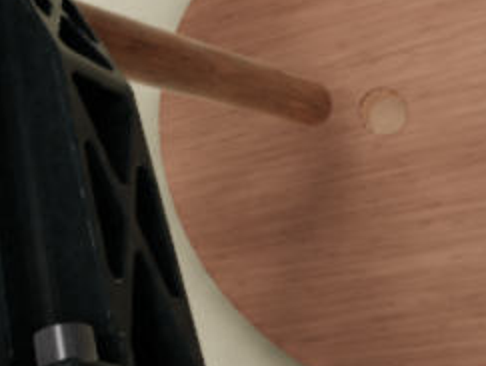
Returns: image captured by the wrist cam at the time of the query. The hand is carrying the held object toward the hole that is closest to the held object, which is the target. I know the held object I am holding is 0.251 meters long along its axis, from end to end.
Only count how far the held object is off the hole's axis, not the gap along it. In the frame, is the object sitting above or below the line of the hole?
Below
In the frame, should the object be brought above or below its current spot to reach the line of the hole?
Above
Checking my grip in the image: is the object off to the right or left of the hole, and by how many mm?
Left, 10 mm
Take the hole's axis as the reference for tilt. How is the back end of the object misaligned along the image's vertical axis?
Tilted down
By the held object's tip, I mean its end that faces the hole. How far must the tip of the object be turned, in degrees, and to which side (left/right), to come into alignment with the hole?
5 degrees, left
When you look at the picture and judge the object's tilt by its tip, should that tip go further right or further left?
The tip should go further left.
